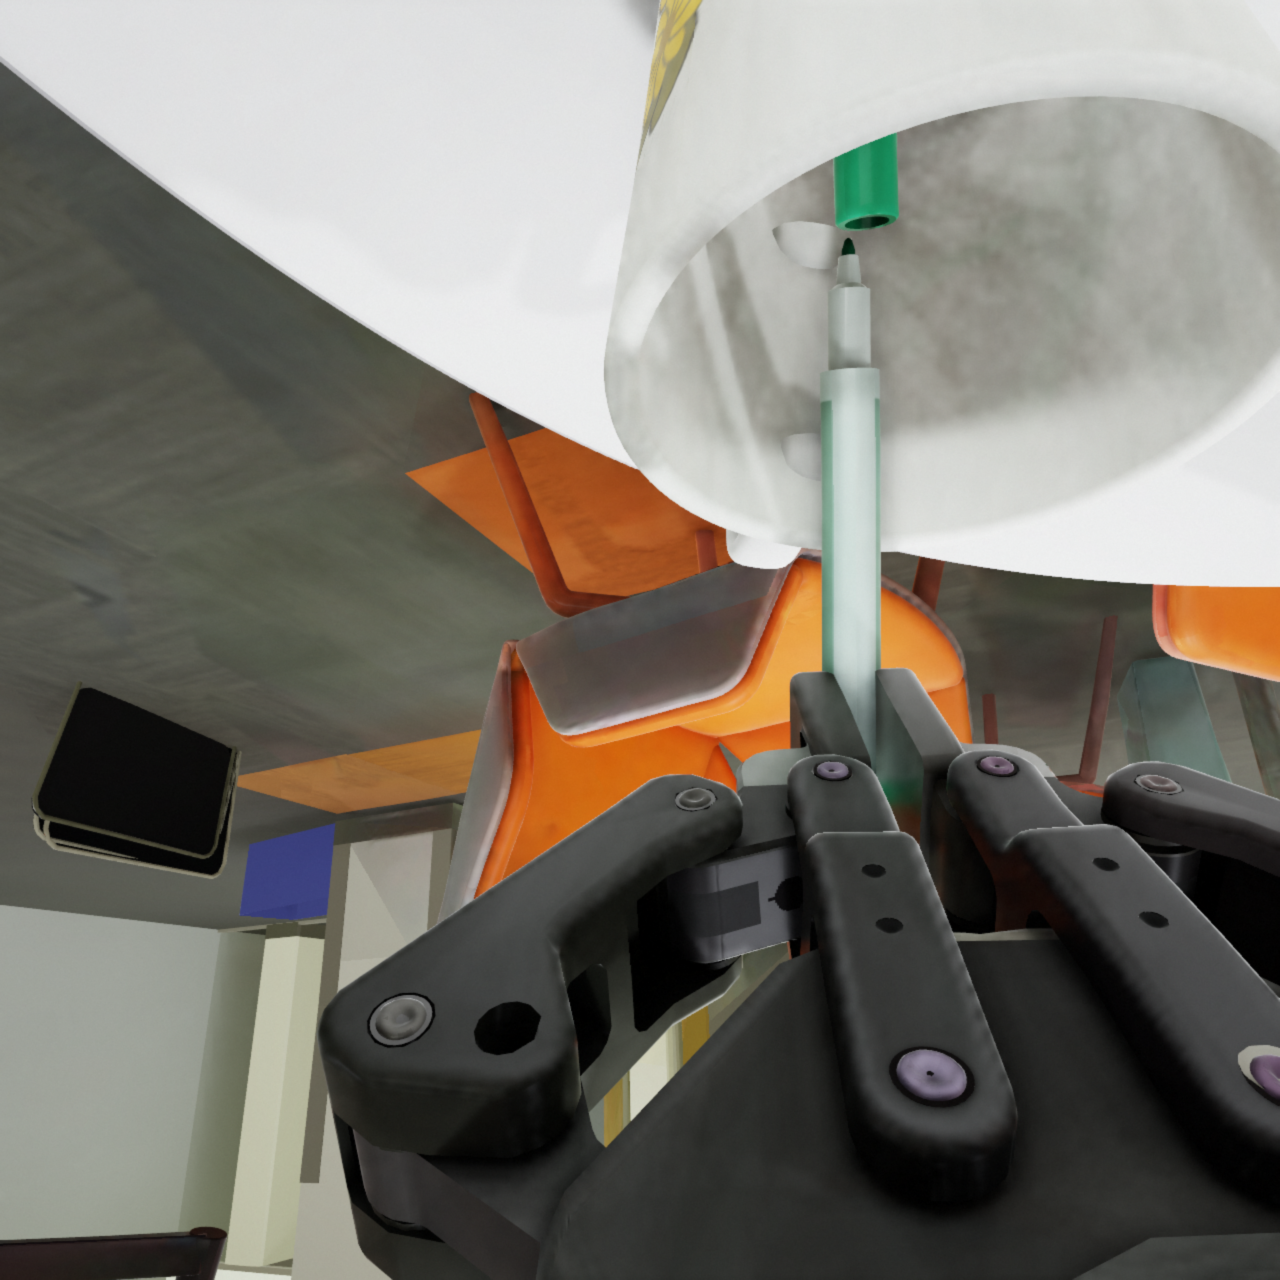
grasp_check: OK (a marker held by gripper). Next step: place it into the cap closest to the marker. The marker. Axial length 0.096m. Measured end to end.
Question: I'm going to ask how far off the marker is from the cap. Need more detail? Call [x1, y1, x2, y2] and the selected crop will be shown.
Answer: [710, 180, 970, 440]
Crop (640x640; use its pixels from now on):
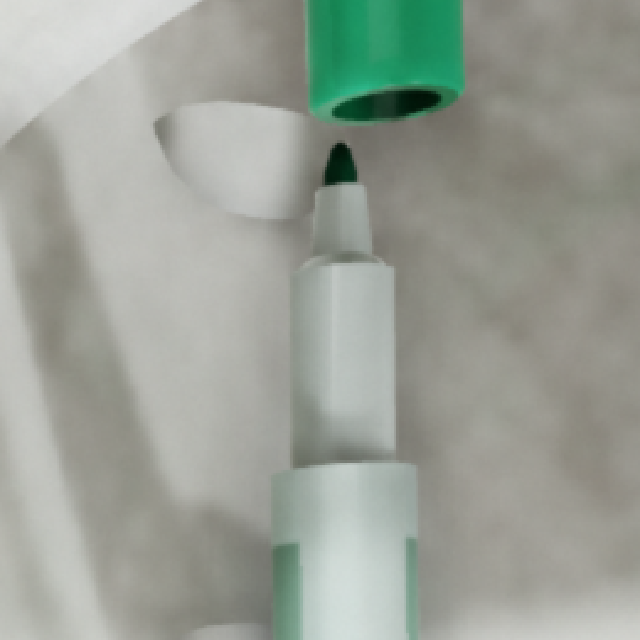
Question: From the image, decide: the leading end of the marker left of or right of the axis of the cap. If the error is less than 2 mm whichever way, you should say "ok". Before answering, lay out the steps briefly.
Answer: Leading end at (340, 142), cap at (386, 105)
Gap along the axis ≈ 2.1 mm
Pushed straight in, it lands at (339, 109)
Its miss has a component of 47.3 px left
Scale that way ≈ 15.44 px/mm
Offset = 47.3 / 15.44 = 3.1 mm
Answer: left
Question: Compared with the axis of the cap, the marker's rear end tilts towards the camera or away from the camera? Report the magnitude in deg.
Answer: 1 deg towards
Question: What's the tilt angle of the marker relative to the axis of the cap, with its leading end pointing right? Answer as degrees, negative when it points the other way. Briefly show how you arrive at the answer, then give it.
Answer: Leading end at (340, 142)
30 mm back along its center line: (343, 598)
If it were straight, that would be at (354, 598)
The difference has a component of 11.1 px left
At about 14.86 px/mm, that's 11.1 / 14.86 = 0.7 mm
Its rear end leans asin(0.7 / 30) = 1° that way, so its leading end points right
Answer: 1
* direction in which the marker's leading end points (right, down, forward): [-0.04, -0.99, -0.15]
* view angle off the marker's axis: 76 deg
